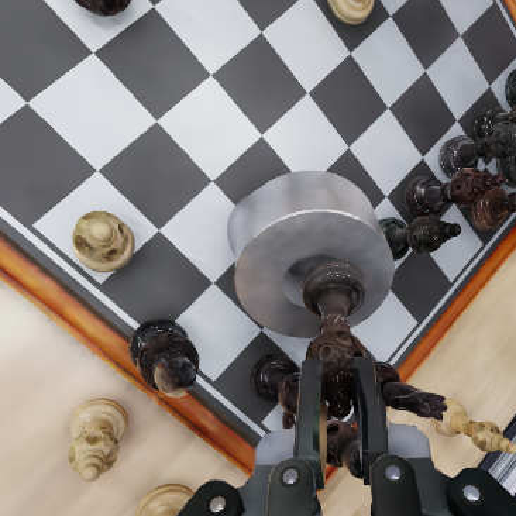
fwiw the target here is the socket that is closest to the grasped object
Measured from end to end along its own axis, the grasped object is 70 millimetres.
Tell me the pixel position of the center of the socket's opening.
(315,282)
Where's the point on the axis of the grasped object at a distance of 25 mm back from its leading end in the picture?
(335,322)
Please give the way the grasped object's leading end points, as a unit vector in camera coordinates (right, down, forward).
[-0.01, -0.68, 0.73]
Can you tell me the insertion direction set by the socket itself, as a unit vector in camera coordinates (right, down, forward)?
[-0.11, -0.67, 0.74]
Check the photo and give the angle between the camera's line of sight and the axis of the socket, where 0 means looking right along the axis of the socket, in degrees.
38°
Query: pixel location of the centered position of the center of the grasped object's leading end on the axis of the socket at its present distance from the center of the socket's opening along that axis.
(317,289)
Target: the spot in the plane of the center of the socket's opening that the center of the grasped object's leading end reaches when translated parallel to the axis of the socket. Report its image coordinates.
(331,277)
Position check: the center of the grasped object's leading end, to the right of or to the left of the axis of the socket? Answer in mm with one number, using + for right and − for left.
7.7
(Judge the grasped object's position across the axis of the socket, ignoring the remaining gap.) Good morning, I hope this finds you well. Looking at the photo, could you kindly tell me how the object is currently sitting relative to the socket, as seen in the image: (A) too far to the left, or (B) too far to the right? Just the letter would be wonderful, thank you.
B
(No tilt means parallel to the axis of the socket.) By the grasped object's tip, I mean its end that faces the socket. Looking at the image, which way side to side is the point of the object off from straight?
Right
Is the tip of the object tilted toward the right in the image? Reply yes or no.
yes
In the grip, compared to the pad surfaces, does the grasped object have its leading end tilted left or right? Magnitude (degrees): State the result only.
0°
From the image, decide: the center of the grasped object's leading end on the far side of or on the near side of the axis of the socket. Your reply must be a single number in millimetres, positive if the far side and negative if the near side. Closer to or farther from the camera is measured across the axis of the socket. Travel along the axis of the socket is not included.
-1.2
